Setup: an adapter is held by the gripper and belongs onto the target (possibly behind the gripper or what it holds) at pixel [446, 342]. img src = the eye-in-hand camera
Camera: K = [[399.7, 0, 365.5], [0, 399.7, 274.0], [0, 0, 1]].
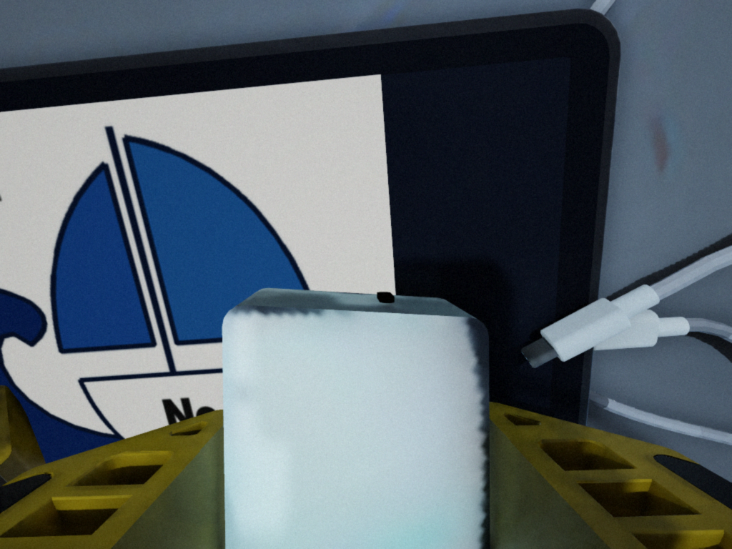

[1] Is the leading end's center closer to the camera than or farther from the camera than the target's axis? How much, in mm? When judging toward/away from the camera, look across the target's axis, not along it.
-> farther, 1.5 mm
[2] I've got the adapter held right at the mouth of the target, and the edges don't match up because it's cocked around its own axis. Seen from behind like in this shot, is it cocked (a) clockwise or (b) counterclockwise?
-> a
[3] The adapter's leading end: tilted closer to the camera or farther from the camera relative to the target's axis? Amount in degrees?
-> farther, 11°
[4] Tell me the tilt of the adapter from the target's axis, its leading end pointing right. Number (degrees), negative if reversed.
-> -6
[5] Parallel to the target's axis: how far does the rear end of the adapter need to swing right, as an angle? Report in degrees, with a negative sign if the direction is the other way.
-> -6
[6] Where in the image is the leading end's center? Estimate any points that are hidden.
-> (356, 397)
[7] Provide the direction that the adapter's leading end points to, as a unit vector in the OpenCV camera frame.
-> [-0.07, -0.10, 0.99]
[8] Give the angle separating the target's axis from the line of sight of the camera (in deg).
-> 29°
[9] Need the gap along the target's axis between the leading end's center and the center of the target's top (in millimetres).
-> 17.9 mm
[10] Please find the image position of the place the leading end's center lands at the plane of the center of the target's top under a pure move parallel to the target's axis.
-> (357, 361)
